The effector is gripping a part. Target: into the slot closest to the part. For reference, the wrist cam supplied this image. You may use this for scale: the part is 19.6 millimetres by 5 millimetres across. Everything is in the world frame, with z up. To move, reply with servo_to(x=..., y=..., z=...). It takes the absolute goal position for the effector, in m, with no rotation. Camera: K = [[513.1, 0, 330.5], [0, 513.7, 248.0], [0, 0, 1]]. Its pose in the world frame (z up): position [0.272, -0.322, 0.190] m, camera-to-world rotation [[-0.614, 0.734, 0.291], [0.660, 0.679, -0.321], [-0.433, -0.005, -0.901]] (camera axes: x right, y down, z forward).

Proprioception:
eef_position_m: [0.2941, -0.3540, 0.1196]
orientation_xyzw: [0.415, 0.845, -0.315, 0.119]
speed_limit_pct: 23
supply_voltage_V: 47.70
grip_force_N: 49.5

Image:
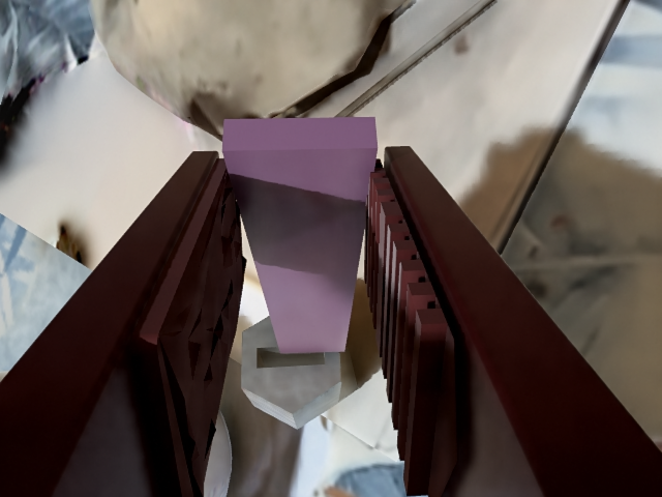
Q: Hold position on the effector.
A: servo_to(x=0.2941, y=-0.3540, z=0.1196)

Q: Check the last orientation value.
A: [0.415, 0.845, -0.315, 0.119]

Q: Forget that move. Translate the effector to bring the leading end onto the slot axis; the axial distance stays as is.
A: servo_to(x=0.2997, y=-0.3562, z=0.1237)
